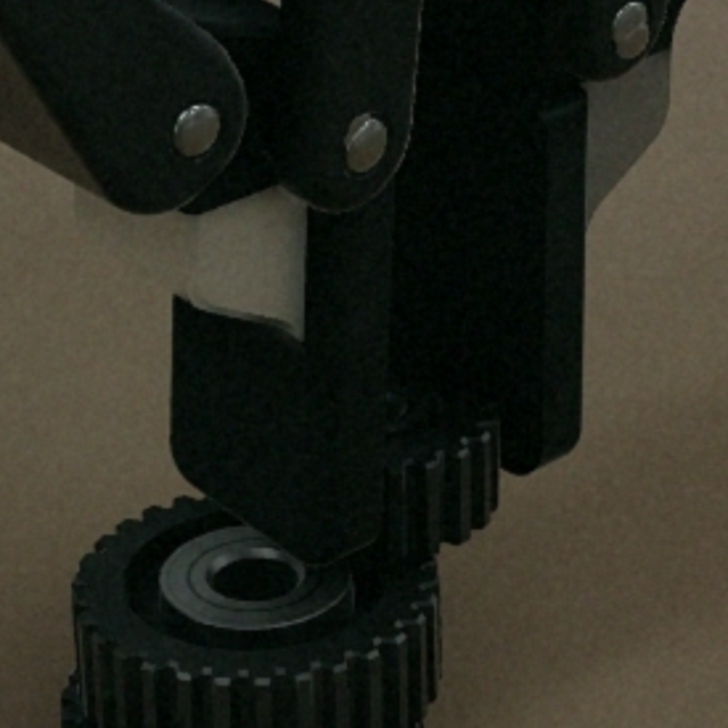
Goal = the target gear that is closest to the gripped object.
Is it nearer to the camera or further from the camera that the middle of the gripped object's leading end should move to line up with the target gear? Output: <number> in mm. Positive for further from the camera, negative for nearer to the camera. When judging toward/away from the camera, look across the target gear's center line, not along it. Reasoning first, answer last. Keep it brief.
Bottom at x=377, y=499, target gear at x=254, y=574
Gap along the axis ≈ 0.5 mm
Pushed straight on, it lands at x=377, y=504
Its miss has a component of 65.3 px further from the camera
Scale that way ≈ 5.81 px/mm
Offset = 65.3 / 5.81 = 11.2 mm
=> -11.2
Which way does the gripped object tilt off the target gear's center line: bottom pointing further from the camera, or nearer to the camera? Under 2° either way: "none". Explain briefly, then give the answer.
Bottom at x=377, y=499
10 mm back along its center line: x=375, y=403
If it were straight, that would be at x=375, y=403
The difference has a component of 0.4 px nearer to the camera
At about 5.32 px/mm, that's 0.4 / 5.32 = 0.1 mm
Its back end leans asin(0.1 / 10) = 1° that way, so its bottom points further from the camera
=> none
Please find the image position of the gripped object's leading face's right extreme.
x=499, y=495
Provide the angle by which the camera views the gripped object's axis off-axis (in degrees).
59°
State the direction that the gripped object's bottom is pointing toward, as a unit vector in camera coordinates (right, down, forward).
[0.03, 0.92, 0.39]
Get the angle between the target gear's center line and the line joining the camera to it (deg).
58°
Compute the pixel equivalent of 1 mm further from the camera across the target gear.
6.1
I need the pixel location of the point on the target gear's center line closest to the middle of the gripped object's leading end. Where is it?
x=254, y=568
